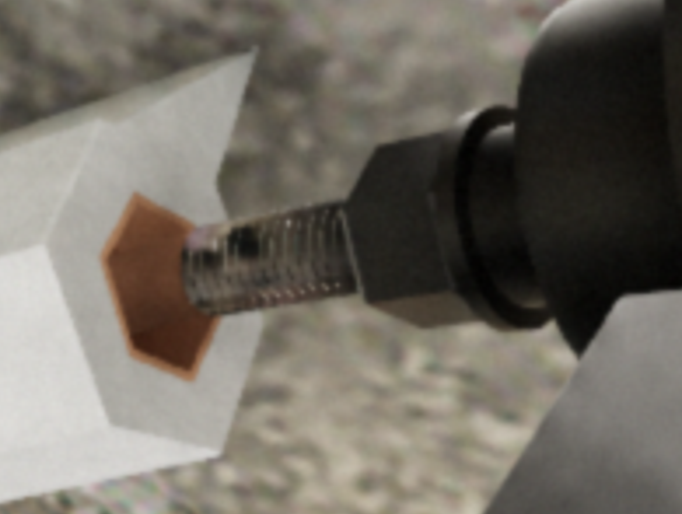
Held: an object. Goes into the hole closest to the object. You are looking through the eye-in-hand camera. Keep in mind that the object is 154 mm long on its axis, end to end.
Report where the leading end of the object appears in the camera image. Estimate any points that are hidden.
[202, 272]
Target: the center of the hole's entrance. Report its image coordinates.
[163, 287]
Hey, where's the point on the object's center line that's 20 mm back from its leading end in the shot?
[401, 237]
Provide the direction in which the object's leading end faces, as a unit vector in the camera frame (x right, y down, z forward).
[-0.80, 0.18, 0.57]
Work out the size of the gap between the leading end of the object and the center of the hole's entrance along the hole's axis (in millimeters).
6.4
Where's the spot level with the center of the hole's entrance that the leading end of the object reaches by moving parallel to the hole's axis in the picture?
[141, 288]
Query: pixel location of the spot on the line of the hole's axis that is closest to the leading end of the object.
[223, 271]
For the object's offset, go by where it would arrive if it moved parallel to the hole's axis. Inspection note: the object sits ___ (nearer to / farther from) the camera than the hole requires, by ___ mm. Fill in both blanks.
Nearer to, 3.1 mm
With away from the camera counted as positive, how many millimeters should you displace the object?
3.1 mm
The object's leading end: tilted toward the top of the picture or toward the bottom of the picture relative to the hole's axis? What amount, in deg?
4° up
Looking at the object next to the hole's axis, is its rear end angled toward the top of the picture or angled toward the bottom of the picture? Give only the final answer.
Down
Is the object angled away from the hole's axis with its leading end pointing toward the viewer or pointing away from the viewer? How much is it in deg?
7° away
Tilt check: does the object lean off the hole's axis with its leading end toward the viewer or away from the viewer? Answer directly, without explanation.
Away
